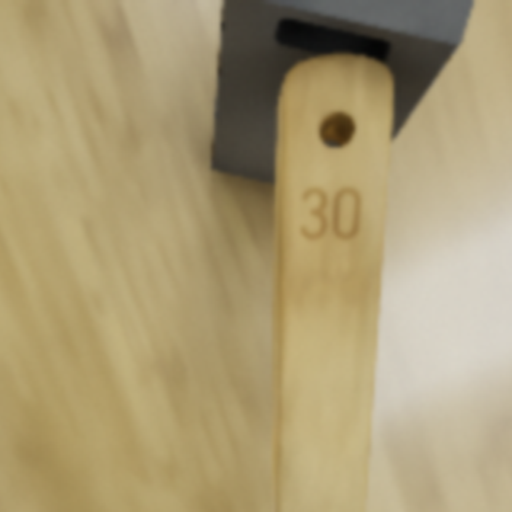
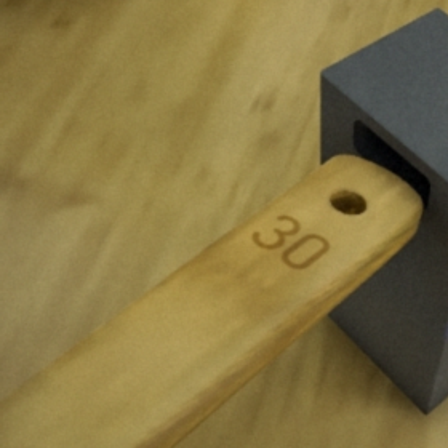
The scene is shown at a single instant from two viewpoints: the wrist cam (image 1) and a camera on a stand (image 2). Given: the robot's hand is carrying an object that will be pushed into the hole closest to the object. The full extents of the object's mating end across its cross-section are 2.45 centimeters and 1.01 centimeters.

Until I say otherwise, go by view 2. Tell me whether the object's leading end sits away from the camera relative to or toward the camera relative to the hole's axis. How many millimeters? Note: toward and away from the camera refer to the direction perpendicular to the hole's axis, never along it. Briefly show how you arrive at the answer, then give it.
View 2: leading end at (388, 183), hole at (390, 164)
View 1: leading end at (335, 64), hole at (331, 42)
Let g be the gap along the axis, d the offset away from view 2's camera, and s the offset downward in view 2
s ≈ 3.5 mm
In view 2 it looks 2.7 mm out along the axis: 0.87 g + 0.49 d - 0.01 s = 2.7
In view 1 it looks 2.1 mm across the axis (right is positive): -0.55 d + 0.83 s = 2.1
Solving: g = 2.3 mm, d = 1.5 mm
Final answer: 1.5 mm away
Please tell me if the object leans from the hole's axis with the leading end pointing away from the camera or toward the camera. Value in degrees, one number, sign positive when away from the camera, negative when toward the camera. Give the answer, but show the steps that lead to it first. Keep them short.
If it were straight, the object would be seen about 62° from end-on
It's seen about 45° from end-on
Its back end leans 62 - 45 = 17° toward the camera, so its leading end points away from the camera
Final answer: 17
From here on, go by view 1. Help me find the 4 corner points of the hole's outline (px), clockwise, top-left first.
(278, 16), (394, 42), (381, 67), (273, 43)
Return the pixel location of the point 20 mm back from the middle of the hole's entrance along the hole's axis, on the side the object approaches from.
(304, 146)
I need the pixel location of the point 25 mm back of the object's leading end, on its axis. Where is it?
(330, 180)
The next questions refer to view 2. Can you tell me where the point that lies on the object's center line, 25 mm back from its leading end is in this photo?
(322, 238)
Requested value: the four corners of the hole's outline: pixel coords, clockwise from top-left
(354, 115), (431, 181), (426, 212), (352, 147)
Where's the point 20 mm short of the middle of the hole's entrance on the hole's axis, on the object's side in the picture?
(321, 208)
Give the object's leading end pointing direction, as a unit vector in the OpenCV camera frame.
[0.53, -0.49, 0.70]
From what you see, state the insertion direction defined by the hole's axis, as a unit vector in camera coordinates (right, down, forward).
[0.72, -0.51, 0.46]
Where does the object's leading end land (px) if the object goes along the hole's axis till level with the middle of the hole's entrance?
(396, 179)
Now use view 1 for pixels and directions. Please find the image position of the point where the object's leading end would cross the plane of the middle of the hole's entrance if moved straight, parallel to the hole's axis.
(338, 52)
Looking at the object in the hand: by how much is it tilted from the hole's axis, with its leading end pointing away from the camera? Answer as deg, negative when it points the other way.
12
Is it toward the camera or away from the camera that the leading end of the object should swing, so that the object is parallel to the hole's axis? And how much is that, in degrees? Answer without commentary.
12 degrees toward
